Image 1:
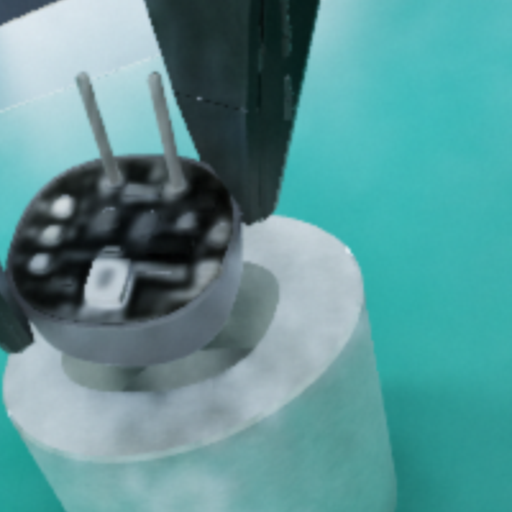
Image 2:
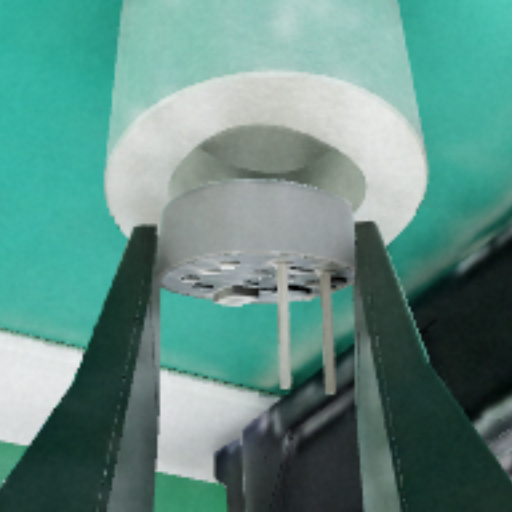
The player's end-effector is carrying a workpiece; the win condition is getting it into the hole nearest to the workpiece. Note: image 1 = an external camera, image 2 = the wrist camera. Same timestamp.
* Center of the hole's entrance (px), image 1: (165, 323)
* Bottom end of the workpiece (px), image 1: (135, 288)
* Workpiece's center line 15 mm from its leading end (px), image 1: (107, 211)
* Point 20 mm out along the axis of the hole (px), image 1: (112, 186)
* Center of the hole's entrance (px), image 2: (268, 190)
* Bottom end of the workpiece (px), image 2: (258, 207)
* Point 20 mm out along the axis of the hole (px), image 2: (273, 306)
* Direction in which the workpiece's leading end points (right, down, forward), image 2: [-0.06, -0.88, 0.48]
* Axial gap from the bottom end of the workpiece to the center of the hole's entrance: 5.1 mm
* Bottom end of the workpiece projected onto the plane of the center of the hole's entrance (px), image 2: (257, 179)
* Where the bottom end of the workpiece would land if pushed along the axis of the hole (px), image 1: (147, 319)
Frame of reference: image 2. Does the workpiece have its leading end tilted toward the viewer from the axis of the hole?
Yes
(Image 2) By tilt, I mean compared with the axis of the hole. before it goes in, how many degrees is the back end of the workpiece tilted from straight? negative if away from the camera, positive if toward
-21°
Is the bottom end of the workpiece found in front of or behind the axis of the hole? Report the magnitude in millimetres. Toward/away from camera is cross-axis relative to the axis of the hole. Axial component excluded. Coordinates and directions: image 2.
2.6 mm in front
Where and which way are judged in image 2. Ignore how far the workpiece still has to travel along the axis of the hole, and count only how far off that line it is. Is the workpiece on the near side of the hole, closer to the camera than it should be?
Yes
